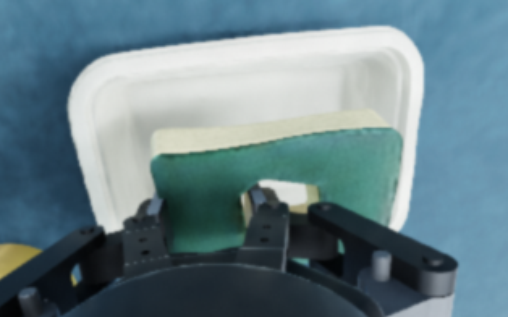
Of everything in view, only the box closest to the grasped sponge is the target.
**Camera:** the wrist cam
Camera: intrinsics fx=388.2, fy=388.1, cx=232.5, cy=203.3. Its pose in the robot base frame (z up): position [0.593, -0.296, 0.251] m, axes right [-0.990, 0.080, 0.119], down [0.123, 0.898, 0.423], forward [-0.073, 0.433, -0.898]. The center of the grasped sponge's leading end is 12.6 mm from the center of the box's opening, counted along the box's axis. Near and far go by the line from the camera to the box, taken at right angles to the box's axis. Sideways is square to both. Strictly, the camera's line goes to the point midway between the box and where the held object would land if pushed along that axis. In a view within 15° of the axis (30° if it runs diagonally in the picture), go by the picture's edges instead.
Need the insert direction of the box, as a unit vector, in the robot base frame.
[0.00, 0.00, -1.00]
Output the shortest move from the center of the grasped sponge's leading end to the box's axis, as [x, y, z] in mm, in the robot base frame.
[1.4, -6.2, 0.0]
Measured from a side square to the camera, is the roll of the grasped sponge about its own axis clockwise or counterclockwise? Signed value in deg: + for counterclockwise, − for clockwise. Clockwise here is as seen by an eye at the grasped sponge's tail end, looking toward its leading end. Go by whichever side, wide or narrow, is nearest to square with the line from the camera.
-13
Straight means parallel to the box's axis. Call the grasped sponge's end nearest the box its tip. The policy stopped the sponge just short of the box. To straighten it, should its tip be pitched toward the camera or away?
Its tip should be pitched away from the camera.
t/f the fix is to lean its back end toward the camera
true
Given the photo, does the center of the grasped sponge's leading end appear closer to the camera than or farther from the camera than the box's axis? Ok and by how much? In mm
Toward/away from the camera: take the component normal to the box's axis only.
6 mm farther
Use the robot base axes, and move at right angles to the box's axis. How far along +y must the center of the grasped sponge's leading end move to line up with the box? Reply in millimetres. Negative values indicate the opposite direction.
-6
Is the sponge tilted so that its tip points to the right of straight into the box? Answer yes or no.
yes
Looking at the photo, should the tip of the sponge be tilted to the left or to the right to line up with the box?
To the left.
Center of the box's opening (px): (257, 165)
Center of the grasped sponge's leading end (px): (265, 184)
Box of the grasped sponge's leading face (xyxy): [146, 105, 378, 249]
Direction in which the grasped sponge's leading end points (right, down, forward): [-0.08, -0.54, 0.84]
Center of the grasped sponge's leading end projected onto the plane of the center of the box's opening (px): (260, 175)
